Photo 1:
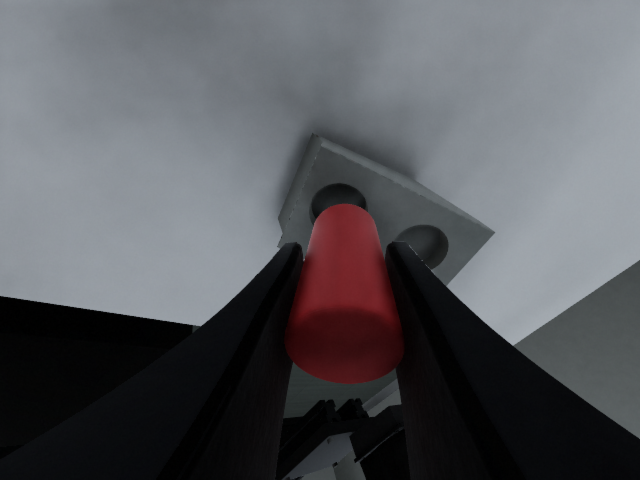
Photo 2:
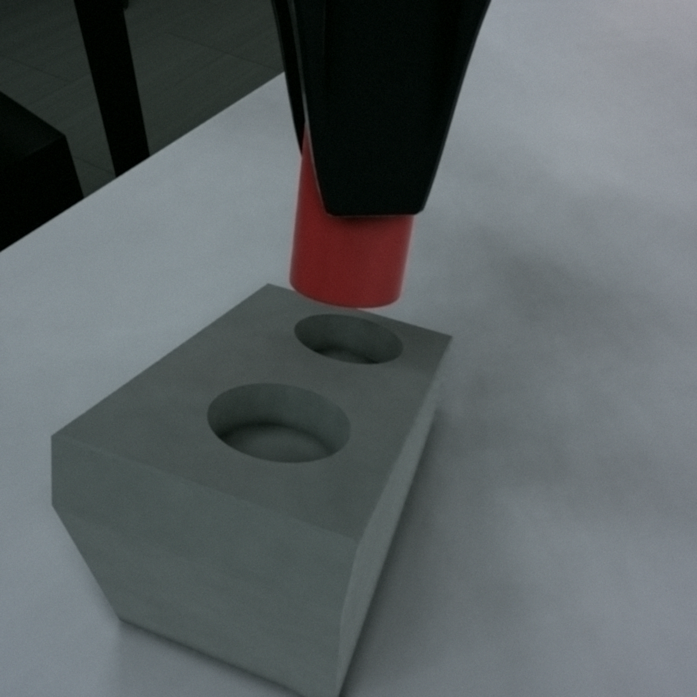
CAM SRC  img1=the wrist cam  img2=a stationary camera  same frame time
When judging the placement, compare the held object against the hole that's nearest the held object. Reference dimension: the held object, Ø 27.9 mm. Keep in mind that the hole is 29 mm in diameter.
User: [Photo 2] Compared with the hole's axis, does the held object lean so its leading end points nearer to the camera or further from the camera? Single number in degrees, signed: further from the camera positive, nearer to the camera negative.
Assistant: -0.7
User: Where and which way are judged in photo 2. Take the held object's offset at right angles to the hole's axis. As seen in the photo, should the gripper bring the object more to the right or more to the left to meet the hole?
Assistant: It should bring it more to the right.
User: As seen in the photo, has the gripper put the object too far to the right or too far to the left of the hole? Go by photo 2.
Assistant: It has put it too far to the left.
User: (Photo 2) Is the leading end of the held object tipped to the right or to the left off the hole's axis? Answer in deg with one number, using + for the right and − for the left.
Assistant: 2.6
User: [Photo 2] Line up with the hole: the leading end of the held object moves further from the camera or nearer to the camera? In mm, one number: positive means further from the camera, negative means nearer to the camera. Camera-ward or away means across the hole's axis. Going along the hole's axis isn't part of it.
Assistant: 3.7
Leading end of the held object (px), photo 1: [344, 232]
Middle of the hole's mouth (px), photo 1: [338, 212]
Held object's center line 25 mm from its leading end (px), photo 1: [343, 265]
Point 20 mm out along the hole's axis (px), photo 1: [337, 229]
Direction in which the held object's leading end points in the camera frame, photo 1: [0.10, -0.48, 0.87]
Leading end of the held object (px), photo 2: [344, 287]
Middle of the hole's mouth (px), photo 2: [349, 337]
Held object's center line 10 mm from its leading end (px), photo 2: [350, 249]
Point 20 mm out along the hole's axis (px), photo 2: [363, 265]
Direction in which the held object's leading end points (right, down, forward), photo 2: [-0.13, 0.90, 0.42]
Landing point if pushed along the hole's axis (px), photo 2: [335, 340]
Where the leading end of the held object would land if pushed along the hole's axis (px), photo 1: [343, 220]
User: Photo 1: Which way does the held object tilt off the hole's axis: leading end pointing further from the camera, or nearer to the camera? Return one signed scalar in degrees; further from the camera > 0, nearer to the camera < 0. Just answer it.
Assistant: -2.3
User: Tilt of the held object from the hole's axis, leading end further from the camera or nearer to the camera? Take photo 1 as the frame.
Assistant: Nearer
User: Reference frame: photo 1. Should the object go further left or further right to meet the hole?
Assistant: left
